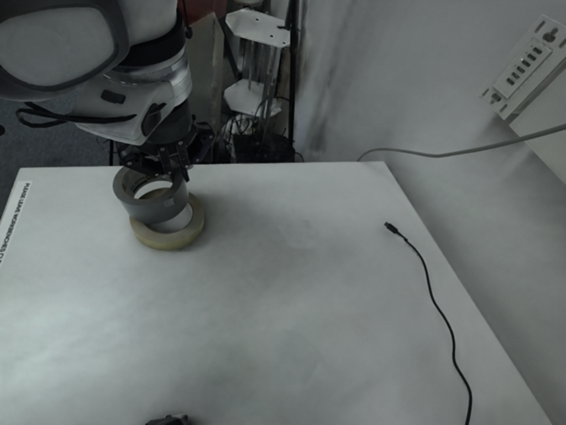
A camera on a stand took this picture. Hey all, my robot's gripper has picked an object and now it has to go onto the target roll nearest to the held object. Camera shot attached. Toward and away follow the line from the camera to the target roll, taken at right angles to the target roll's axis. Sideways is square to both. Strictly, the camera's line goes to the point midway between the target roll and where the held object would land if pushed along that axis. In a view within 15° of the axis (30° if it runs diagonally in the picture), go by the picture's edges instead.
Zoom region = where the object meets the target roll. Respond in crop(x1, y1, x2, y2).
crop(90, 120, 240, 270)
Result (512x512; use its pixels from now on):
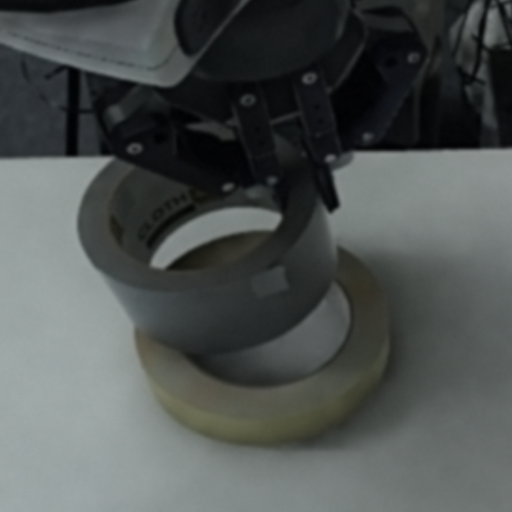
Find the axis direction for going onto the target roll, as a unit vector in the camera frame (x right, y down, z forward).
[-0.22, 0.60, 0.77]
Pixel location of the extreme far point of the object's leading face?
[217, 192]
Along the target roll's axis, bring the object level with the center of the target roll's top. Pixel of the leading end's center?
[233, 276]
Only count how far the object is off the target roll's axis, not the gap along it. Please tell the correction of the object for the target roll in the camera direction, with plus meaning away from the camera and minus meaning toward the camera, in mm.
-29 mm
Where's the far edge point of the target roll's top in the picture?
[249, 230]
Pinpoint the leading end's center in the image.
[231, 266]
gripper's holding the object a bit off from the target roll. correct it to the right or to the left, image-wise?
to the right
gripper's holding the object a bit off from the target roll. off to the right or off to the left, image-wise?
to the left
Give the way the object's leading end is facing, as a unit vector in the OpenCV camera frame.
[-0.08, 0.56, 0.83]
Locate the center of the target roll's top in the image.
[266, 318]
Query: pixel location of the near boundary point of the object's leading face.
[245, 350]
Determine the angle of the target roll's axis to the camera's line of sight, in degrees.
37 degrees
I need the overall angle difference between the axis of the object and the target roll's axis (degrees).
9 degrees
